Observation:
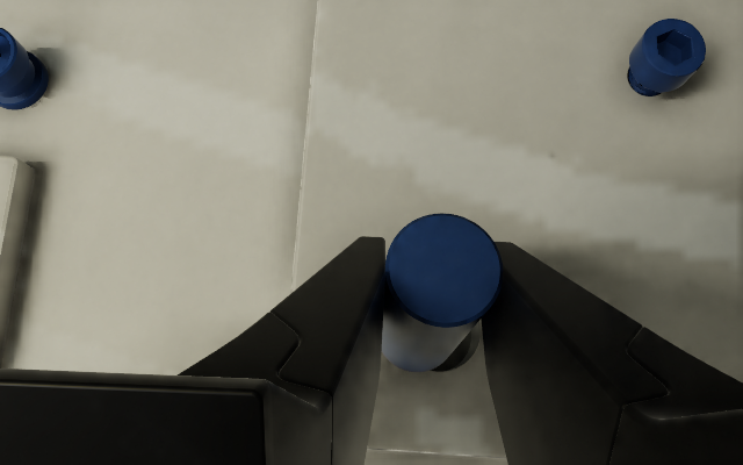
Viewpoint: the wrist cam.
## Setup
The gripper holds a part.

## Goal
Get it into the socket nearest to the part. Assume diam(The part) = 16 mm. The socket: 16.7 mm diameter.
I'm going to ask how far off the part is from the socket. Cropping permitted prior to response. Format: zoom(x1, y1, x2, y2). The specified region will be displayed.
zoom(280, 200, 530, 450)
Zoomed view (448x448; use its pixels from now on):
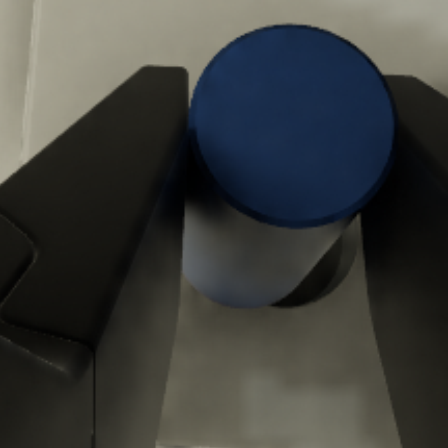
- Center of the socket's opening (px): (284, 231)
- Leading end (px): (243, 237)
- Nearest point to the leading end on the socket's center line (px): (285, 230)
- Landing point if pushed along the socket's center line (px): (242, 238)
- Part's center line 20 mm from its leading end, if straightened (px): (255, 218)
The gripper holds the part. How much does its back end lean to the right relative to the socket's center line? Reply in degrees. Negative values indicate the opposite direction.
1
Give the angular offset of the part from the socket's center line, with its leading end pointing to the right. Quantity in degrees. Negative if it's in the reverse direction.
-1
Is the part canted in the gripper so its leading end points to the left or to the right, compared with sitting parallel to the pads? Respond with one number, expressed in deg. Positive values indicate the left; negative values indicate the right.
1
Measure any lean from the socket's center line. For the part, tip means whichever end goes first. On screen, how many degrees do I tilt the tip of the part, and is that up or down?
5°, up
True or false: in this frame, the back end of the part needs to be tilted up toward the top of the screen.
False
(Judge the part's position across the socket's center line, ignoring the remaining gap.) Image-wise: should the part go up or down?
Up
